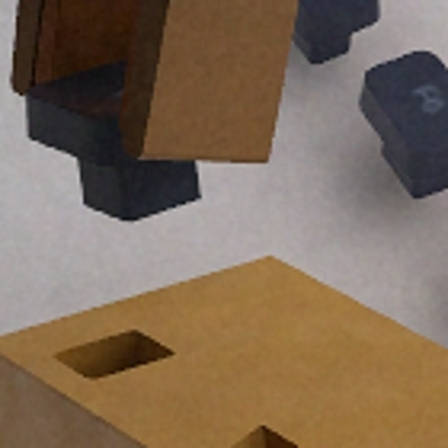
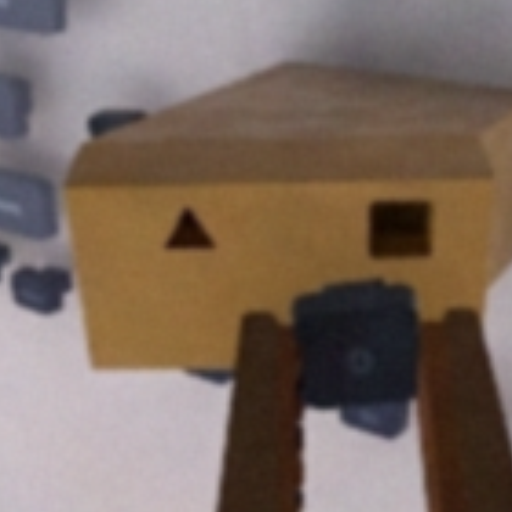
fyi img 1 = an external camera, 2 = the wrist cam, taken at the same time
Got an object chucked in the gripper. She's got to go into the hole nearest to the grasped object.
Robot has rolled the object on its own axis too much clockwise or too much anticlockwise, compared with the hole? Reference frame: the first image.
anticlockwise
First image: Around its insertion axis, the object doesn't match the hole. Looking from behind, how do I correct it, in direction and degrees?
Clockwise by 6.4°
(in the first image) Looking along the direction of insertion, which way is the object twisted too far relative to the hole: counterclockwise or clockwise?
counterclockwise
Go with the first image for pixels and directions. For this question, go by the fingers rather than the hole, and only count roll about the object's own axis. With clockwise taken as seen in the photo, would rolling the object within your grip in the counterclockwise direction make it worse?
Yes
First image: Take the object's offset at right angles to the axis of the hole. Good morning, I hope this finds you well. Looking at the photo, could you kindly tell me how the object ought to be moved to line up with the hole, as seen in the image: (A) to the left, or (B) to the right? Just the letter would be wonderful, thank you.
A
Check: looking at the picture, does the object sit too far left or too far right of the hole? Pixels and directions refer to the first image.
Too far right
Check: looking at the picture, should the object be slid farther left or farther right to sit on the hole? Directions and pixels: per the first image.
Farther left
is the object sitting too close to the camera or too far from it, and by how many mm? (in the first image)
too close to the camera, 6.1 mm
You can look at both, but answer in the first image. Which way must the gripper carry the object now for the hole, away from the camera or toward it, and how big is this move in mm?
Away from the camera, 6.1 mm.
